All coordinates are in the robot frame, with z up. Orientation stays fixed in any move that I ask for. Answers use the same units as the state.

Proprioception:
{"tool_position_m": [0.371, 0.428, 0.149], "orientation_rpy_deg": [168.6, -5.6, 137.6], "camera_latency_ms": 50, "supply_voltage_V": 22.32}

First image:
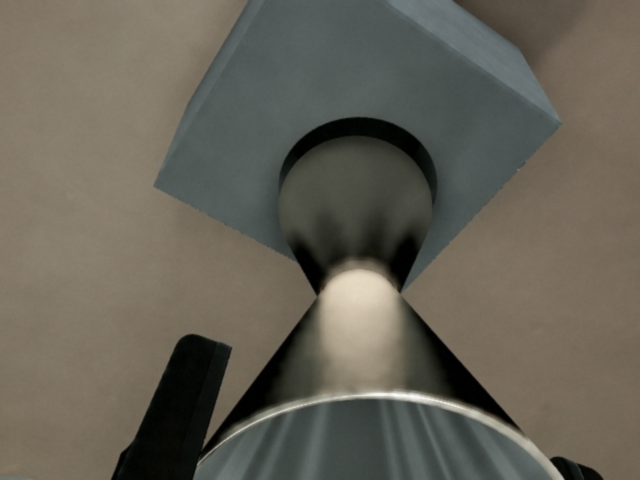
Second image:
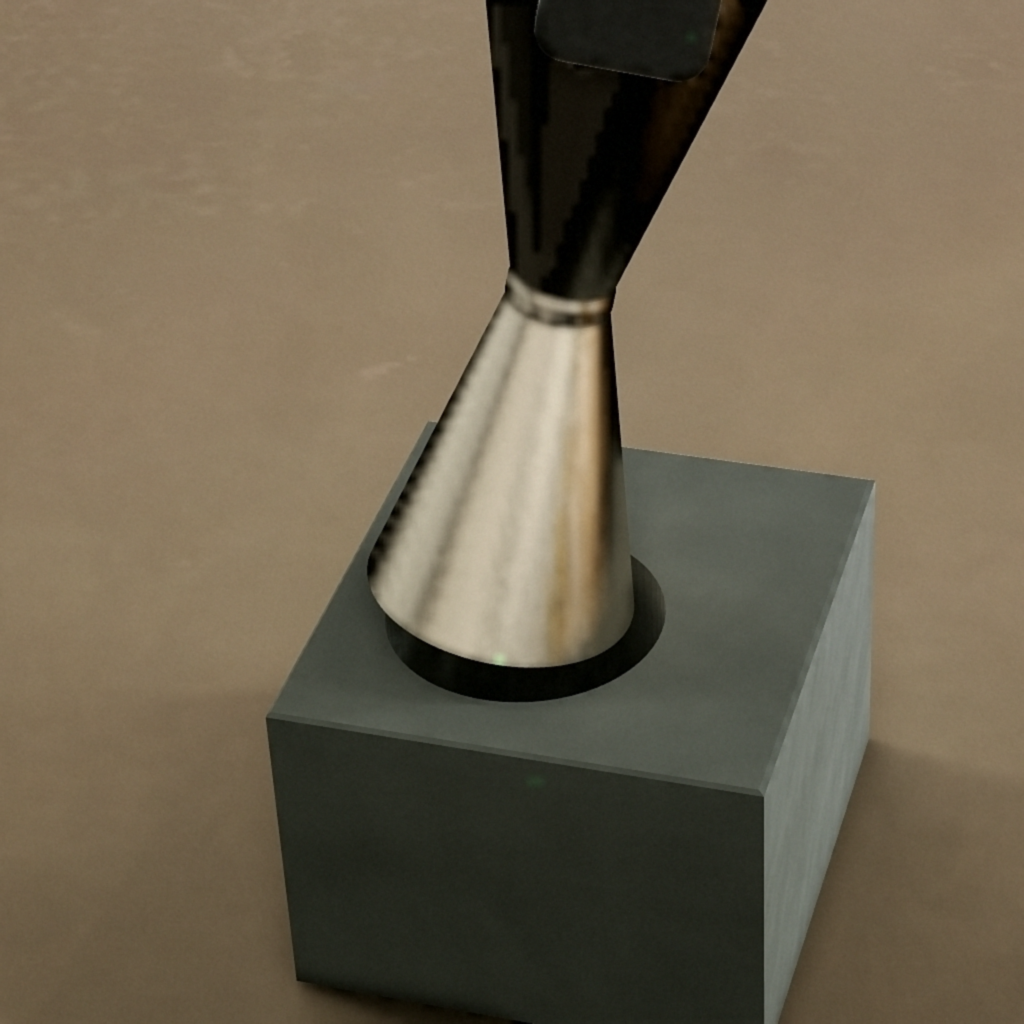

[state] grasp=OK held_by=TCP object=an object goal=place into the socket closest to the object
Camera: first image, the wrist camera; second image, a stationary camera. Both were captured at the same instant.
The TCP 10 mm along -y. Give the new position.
[0.371, 0.418, 0.149]

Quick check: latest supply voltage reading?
22.32 V
